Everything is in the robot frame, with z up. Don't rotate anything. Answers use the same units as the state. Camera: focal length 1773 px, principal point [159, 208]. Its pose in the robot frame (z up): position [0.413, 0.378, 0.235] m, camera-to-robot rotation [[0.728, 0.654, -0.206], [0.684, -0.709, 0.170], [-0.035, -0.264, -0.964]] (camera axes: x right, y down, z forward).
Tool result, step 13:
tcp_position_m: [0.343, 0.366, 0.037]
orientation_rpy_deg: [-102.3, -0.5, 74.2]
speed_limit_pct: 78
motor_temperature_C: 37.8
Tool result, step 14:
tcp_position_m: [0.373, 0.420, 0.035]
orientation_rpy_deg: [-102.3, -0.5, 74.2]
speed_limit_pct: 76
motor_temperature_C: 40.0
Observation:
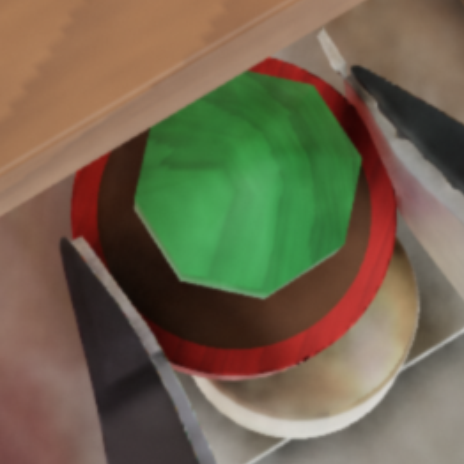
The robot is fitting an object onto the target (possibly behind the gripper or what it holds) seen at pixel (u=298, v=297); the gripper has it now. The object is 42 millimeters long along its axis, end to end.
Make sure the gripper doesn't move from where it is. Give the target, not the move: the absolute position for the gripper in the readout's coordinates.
[0.373, 0.420, 0.035]

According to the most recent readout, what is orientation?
[-102.3, -0.5, 74.2]

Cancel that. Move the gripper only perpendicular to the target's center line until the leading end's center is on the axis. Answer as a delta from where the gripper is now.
[0.012, 0.000, 0.000]
